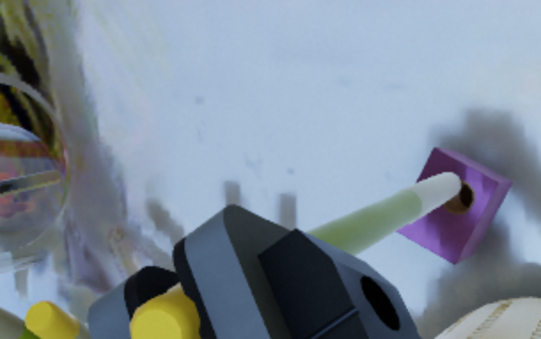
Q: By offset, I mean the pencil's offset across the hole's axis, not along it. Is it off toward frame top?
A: Yes

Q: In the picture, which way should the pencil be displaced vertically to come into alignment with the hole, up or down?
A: Down

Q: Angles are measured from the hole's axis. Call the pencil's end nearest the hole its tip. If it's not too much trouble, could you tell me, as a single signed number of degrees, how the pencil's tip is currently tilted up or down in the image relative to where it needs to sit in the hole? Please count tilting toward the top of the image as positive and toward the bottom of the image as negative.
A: +4°

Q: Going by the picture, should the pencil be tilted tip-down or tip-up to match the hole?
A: tip-down

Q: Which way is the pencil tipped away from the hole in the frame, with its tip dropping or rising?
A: rising

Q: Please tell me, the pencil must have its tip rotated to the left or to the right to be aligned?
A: To the right.

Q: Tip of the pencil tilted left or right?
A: Left

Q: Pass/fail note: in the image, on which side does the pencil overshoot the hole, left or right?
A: Left
